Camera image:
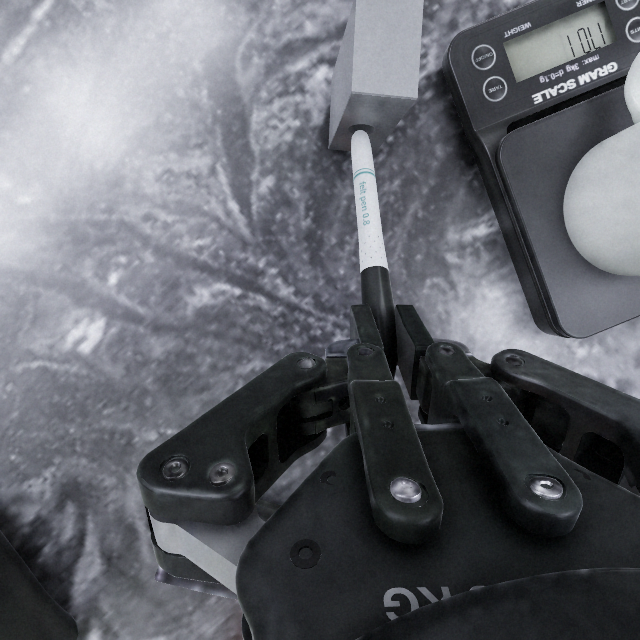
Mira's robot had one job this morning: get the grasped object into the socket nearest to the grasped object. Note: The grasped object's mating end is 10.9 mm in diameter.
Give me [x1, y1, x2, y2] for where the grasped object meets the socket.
[310, 110, 410, 210]
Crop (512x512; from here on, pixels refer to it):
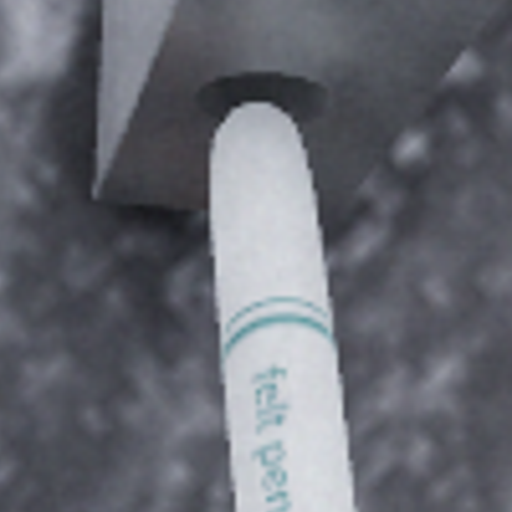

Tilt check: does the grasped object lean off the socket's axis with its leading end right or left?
Left

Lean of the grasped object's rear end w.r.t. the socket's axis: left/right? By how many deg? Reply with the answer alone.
6.7° right

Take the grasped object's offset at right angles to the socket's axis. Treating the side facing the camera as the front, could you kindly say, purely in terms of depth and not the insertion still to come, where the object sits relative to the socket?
In front of it

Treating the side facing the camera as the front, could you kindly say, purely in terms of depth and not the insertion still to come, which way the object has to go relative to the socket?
Toward the back

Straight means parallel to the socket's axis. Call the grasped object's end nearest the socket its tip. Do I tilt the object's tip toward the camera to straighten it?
Yes.

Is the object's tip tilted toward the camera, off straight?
No.

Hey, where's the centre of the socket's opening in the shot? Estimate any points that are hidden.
[263, 100]

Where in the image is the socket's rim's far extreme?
[261, 126]

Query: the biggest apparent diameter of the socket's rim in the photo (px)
139

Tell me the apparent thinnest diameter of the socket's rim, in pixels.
53

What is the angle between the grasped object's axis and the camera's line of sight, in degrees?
40.5

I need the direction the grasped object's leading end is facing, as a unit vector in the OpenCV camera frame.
[-0.04, -0.90, 0.43]

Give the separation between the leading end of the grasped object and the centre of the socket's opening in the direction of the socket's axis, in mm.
3.3

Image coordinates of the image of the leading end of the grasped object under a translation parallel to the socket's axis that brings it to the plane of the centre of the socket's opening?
[255, 90]

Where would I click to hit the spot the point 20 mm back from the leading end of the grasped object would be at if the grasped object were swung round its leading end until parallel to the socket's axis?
[243, 321]
